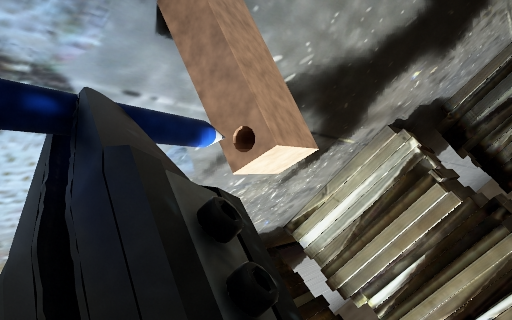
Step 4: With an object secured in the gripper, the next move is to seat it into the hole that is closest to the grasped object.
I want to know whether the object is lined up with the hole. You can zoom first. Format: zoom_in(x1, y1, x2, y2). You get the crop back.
zoom_in(130, 60, 290, 220)
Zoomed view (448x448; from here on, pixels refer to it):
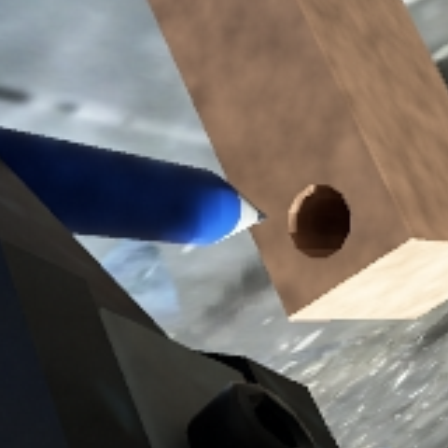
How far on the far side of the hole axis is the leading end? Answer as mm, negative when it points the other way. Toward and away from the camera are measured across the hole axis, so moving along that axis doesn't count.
0.1
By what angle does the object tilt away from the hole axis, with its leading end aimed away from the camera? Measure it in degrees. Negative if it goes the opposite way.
10
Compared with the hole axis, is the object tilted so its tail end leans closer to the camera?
Yes
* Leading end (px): (264, 217)
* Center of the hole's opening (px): (319, 221)
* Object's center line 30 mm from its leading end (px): (119, 195)
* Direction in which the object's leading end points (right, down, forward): [0.36, 0.02, 0.93]
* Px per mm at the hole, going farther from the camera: 7.3
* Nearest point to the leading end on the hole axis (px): (265, 216)
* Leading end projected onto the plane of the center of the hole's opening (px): (318, 222)
